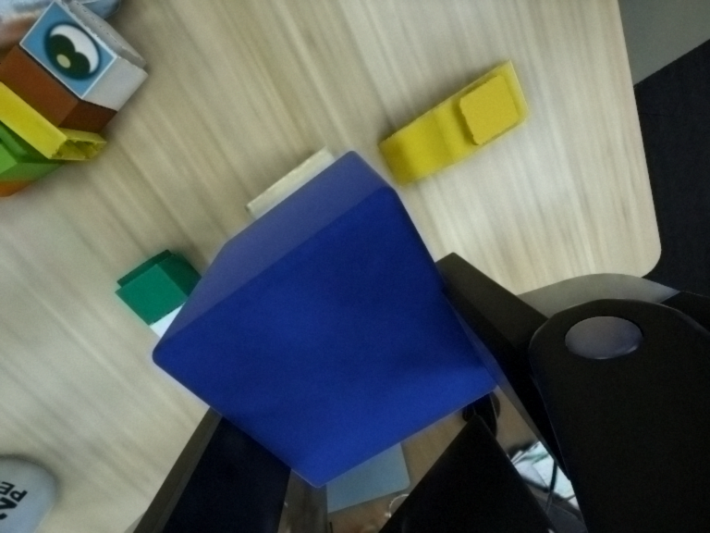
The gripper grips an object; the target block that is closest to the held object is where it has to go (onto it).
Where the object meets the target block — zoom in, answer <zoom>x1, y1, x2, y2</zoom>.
<zoom>100, 0, 510, 410</zoom>
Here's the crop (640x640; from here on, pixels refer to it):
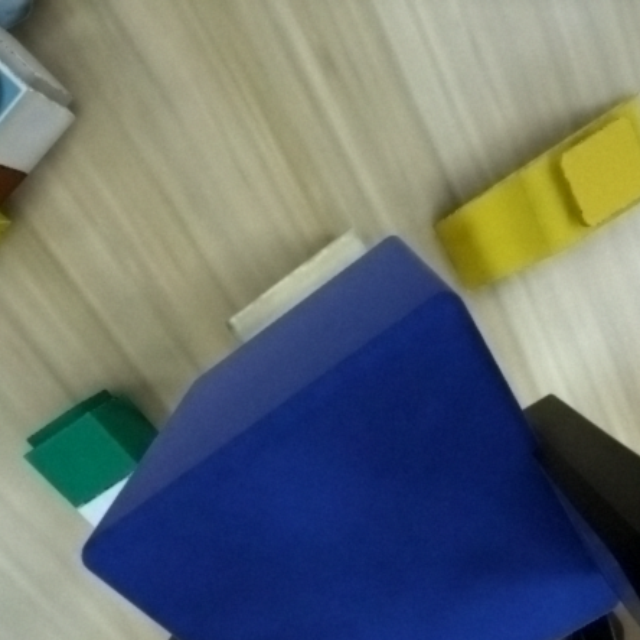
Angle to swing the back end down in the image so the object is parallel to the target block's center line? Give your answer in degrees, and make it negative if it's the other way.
-8
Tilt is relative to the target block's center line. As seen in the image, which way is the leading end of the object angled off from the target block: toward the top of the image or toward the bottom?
top
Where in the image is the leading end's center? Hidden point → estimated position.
[361, 408]
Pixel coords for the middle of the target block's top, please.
[340, 353]
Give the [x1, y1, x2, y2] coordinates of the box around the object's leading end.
[182, 230, 514, 543]
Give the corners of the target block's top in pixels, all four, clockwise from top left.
[216, 316], [353, 224], [452, 387], [328, 466]
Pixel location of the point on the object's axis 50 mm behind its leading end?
[384, 571]
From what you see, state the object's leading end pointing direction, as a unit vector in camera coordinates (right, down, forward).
[-0.13, -0.43, 0.90]
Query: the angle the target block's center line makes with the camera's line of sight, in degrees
10 degrees
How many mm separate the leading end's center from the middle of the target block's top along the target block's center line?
Can't tell exactly when looking along the axis: probably 52 to 70 mm. A side view would help.
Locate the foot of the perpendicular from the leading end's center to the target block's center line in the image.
[343, 406]
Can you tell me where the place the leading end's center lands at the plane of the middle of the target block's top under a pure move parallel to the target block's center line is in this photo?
[351, 355]
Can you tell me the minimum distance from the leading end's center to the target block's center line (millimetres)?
4.0 mm
